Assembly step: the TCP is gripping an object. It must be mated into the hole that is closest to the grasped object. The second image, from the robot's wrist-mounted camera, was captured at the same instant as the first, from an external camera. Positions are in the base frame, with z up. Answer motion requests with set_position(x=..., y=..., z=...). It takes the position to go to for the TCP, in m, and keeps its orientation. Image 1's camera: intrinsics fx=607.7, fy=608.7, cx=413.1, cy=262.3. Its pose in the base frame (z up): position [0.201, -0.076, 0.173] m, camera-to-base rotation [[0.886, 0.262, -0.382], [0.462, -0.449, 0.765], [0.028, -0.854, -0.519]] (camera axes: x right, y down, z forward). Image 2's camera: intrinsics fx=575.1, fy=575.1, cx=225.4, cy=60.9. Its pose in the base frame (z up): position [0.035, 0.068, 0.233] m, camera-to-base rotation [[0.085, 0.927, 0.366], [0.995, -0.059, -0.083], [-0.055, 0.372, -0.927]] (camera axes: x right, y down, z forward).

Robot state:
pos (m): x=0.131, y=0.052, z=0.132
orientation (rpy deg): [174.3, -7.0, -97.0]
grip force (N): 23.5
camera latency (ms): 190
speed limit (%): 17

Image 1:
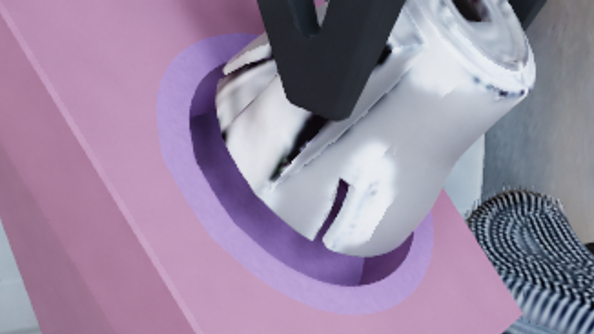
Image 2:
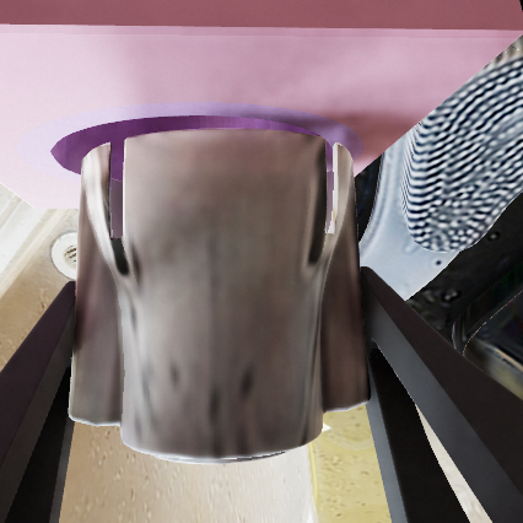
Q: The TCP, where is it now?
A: x=0.131, y=0.052, z=0.132
